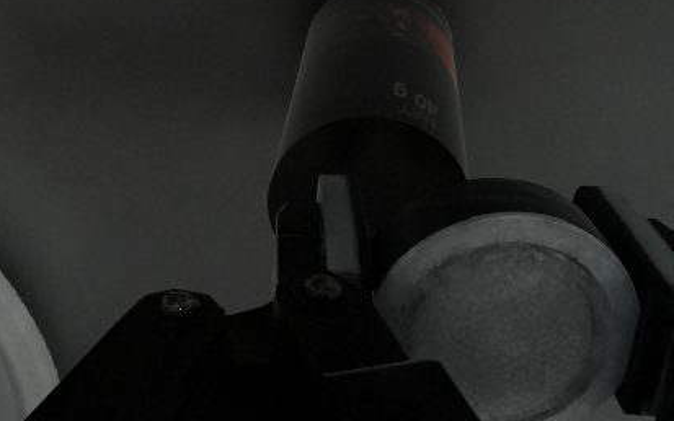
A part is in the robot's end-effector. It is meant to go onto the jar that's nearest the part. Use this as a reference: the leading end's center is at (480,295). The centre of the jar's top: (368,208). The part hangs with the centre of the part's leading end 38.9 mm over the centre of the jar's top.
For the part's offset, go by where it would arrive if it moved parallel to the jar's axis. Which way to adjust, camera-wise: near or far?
Far.

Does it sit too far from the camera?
No.
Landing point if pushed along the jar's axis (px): (467,177)
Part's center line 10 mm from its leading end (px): (495,330)
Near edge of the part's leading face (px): (480,178)

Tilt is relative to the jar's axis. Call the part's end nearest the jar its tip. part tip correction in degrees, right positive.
9

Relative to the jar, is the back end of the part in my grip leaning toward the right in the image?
Yes
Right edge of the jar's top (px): (472,206)
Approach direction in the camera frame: [0.14, -0.48, 0.86]
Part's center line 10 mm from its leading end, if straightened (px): (485,335)

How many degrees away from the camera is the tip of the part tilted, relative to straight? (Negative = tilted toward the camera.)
4°

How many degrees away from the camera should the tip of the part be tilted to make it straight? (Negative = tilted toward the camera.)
-4°
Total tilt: 10°
